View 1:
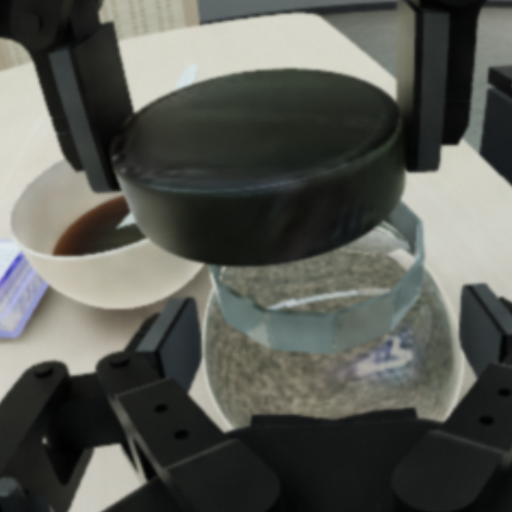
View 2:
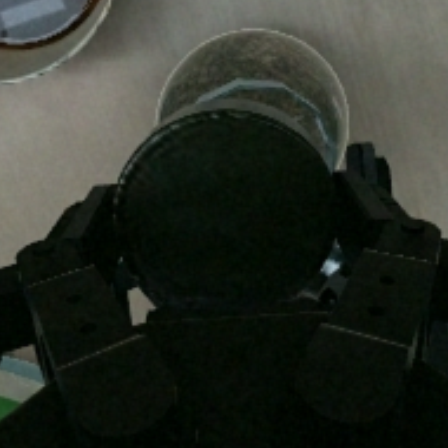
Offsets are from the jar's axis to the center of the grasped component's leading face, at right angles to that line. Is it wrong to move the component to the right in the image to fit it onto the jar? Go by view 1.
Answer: No
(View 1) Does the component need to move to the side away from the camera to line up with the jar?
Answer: Yes
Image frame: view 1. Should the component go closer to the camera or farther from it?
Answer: Farther
